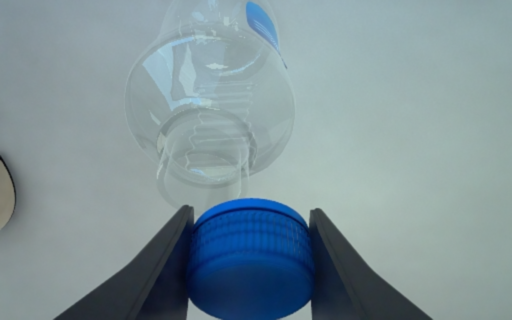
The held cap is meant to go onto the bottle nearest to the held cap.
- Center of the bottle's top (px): (202, 185)
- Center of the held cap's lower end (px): (250, 238)
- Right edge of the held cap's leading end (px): (308, 240)
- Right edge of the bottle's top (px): (249, 187)
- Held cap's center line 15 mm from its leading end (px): (251, 289)
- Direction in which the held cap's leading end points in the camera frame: [-0.02, -0.65, 0.76]
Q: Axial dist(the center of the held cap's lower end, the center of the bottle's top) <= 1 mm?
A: No
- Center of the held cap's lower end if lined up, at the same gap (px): (198, 220)
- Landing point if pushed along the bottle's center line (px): (249, 202)
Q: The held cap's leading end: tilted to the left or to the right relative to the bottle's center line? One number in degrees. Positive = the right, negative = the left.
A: 0
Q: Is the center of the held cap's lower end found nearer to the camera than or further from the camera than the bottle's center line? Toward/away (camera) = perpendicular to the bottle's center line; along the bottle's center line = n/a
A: Further
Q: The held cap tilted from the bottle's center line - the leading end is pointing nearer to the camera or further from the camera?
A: Nearer
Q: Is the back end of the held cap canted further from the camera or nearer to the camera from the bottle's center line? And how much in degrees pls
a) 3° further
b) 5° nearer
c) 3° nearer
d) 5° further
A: a
